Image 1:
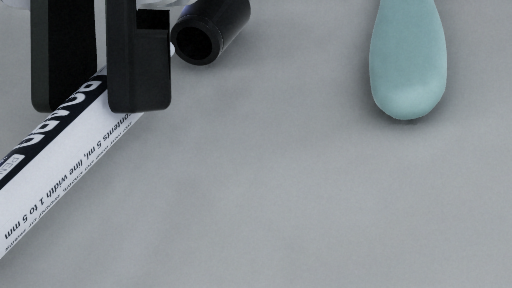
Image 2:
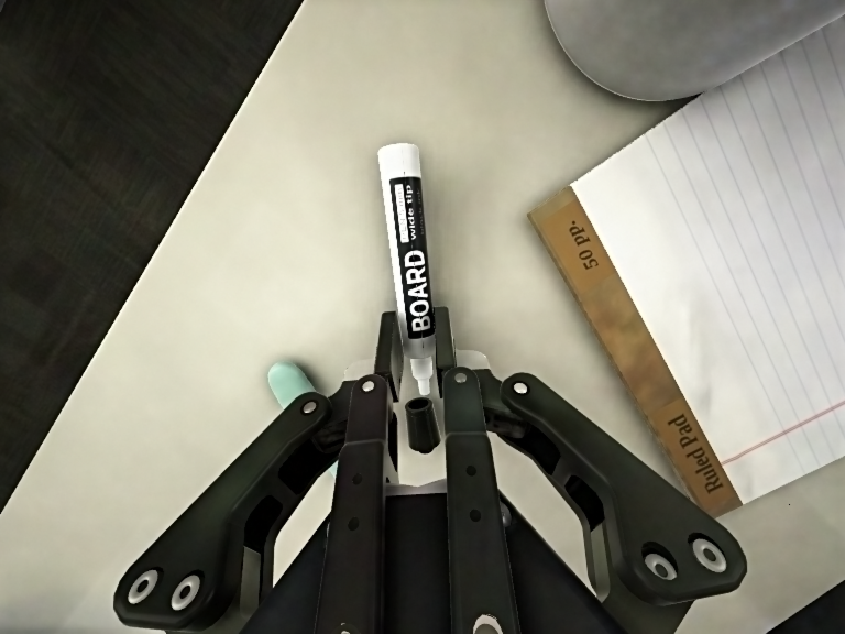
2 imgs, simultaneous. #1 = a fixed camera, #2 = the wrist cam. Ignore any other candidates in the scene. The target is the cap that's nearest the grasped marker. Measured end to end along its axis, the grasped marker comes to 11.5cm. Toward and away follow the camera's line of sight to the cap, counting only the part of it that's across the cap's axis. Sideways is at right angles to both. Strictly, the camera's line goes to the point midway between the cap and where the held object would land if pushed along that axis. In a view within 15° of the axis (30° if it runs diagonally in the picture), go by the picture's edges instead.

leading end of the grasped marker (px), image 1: (168, 46)
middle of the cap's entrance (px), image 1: (194, 43)
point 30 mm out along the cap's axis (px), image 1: (154, 98)
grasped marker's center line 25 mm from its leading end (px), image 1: (126, 86)
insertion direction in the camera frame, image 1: [0.33, -0.55, 0.77]
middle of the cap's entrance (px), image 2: (418, 404)
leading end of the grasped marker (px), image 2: (425, 394)
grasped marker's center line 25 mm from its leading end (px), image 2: (420, 350)
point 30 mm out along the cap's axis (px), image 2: (409, 352)
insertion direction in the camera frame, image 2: [0.15, 0.97, 0.20]
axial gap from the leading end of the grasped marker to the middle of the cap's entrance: 6.8 mm
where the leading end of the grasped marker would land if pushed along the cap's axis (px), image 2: (426, 405)
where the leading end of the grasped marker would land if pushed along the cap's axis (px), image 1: (176, 34)

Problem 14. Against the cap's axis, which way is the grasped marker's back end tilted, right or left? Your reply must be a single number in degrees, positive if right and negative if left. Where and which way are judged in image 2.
3

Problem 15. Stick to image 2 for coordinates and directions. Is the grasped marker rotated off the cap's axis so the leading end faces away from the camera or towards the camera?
away

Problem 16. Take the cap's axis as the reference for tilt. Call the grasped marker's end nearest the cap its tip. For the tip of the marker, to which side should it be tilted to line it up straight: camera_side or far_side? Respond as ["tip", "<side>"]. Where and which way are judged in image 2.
["tip", "camera_side"]

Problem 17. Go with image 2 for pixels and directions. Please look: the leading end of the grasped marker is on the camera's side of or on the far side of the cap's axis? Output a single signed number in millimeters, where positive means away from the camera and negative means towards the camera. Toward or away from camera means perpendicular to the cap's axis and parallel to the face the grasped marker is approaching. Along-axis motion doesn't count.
-3.5

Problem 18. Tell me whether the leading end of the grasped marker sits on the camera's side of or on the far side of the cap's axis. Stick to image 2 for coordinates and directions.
camera's side

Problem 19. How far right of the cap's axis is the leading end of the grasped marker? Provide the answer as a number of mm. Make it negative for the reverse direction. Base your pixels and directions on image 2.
4.3

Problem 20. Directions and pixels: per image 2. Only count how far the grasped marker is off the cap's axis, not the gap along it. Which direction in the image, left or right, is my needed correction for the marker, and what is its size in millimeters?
Left, 4.3 mm
